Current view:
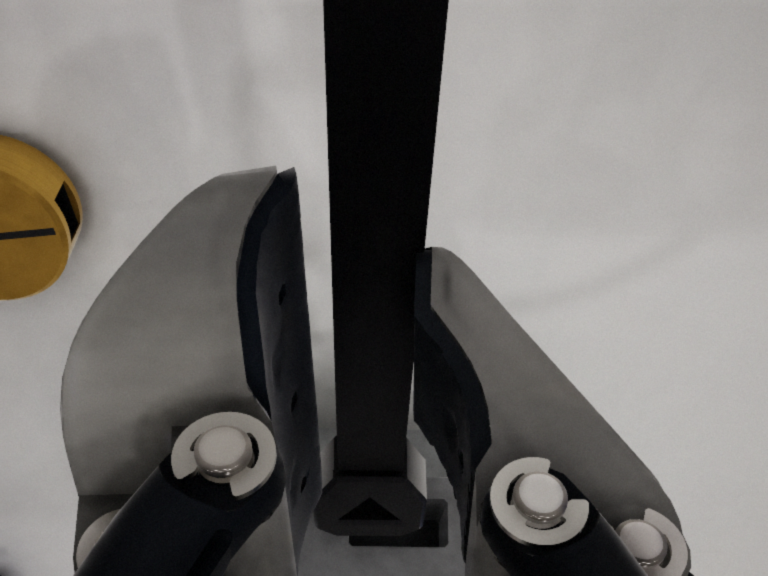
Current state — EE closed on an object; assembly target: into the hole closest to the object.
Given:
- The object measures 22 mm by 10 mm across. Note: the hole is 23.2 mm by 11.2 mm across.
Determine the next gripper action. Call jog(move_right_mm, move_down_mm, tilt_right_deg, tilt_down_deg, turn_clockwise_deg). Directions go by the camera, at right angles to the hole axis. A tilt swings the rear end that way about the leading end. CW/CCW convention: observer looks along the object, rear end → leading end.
jog(7.3, -2.9, 0, 11, 1)

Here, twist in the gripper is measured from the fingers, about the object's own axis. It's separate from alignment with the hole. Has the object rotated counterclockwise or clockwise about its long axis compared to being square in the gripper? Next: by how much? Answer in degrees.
0 deg
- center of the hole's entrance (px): [398, 522]
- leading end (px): [368, 514]
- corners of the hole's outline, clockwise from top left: [349, 497], [447, 499], [448, 547], [348, 545]
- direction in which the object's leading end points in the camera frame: [-0.03, 0.60, 0.80]

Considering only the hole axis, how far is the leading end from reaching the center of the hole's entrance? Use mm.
Can't tell exactly from nearly end-on: roughly 16 to 39 mm. A side view would settle it.
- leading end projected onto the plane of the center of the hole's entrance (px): [366, 534]
